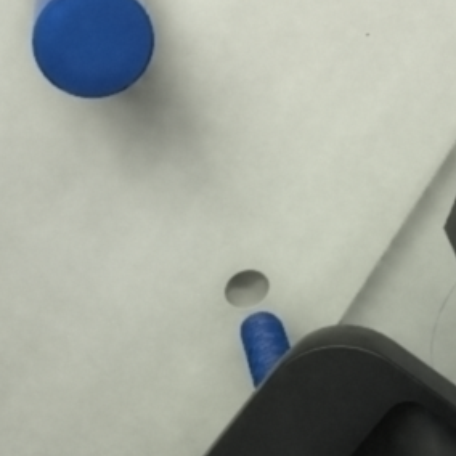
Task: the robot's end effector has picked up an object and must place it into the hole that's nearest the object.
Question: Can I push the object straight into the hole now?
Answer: Yes. It's lined up and straight, so push it straight in.
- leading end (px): (261, 329)
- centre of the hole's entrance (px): (247, 289)
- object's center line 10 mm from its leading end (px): (272, 363)
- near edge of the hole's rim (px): (241, 272)
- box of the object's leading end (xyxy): [240, 310, 282, 347]
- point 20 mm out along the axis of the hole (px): (270, 354)
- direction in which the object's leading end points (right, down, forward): [-0.18, -0.32, 0.93]
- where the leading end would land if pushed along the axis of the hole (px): (247, 291)
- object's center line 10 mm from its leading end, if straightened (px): (273, 364)
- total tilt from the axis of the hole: 2°
